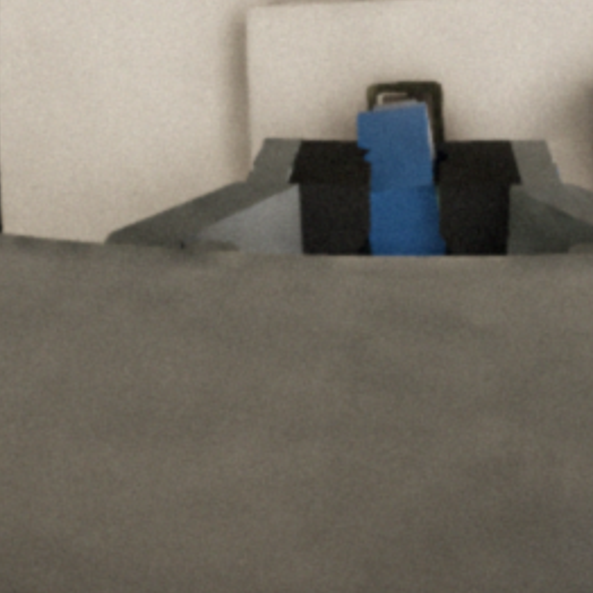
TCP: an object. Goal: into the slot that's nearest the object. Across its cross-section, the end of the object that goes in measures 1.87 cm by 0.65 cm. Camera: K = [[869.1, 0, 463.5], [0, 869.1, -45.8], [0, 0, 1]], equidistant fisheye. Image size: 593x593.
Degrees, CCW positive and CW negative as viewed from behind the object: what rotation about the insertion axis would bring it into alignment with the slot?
-6°

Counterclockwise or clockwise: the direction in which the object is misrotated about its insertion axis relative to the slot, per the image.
counterclockwise

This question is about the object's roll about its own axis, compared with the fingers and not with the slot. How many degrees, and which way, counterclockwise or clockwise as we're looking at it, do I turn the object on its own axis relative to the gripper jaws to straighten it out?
10 degrees clockwise

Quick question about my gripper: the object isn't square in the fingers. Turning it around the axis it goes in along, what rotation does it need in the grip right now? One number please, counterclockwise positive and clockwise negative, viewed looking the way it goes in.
-10°

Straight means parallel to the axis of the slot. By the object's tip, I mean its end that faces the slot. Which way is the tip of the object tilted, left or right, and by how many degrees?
Left, 4 degrees

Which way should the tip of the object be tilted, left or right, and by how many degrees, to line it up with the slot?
Right, 4 degrees

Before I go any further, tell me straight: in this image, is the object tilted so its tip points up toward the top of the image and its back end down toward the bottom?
Yes

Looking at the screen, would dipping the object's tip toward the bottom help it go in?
Yes

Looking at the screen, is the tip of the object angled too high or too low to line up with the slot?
Too high
